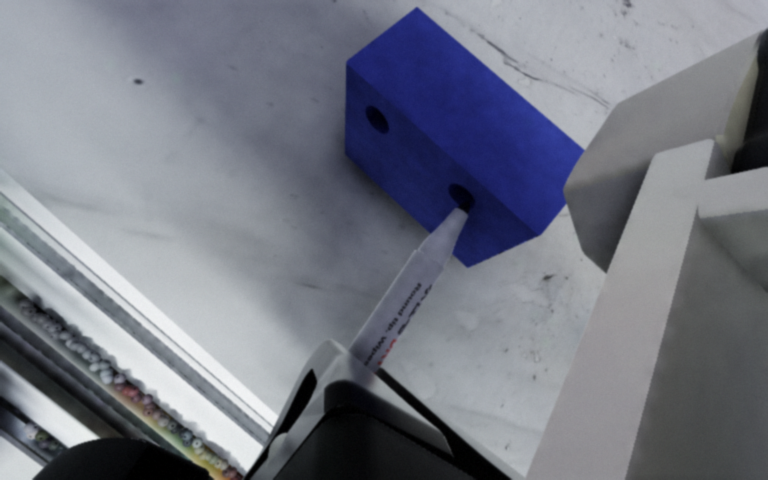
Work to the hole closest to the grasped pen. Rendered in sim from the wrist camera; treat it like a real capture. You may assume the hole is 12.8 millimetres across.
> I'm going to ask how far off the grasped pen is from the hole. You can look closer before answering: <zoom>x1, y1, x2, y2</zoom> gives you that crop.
<zoom>360, 150, 500, 290</zoom>
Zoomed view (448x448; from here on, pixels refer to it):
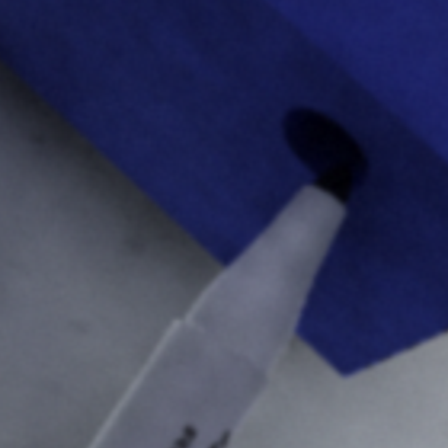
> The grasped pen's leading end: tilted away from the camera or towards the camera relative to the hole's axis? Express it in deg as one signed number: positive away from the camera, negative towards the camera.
-10
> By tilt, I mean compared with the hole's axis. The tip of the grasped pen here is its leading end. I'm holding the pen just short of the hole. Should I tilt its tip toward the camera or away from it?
Away from the camera.
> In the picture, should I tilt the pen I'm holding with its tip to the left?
No
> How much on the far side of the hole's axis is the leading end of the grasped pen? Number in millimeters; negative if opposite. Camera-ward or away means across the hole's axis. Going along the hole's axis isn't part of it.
-0.9
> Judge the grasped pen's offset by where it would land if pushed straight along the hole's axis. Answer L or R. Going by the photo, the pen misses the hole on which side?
R
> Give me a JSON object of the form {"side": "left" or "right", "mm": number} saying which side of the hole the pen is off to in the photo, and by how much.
{"side": "right", "mm": 3.4}
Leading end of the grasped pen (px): (348, 165)
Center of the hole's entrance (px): (324, 148)
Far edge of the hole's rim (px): (307, 168)
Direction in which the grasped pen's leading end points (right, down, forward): [0.57, -0.82, 0.10]
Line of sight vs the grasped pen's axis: 71°
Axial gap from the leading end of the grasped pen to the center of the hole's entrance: 0.0 mm
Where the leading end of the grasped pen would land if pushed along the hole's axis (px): (348, 165)
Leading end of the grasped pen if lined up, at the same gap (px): (324, 149)
